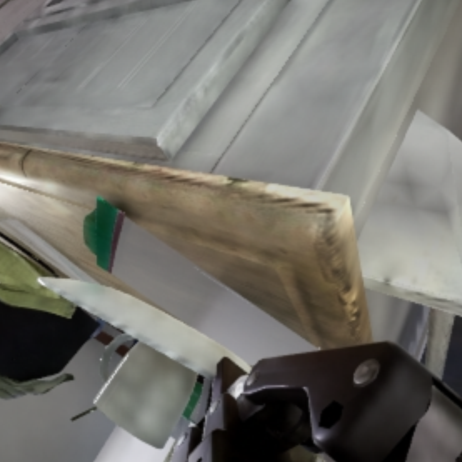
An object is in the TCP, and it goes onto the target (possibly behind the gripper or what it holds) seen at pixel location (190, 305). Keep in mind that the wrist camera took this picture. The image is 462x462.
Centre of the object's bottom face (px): (176, 325)
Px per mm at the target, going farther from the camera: 0.3
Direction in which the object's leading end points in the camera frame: [0.47, -0.84, 0.28]
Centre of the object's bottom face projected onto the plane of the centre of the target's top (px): (190, 301)
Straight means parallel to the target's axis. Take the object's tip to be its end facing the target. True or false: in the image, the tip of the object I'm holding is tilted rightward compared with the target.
False
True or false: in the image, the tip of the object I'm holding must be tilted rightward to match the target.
True
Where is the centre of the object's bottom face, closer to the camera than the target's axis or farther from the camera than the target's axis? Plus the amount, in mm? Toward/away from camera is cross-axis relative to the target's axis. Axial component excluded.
Hard to tell from this view: probably between 14 mm closer and 10 mm farther. A closer look or another angle would help.
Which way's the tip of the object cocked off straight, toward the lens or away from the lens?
Toward
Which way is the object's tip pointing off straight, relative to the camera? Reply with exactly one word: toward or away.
toward
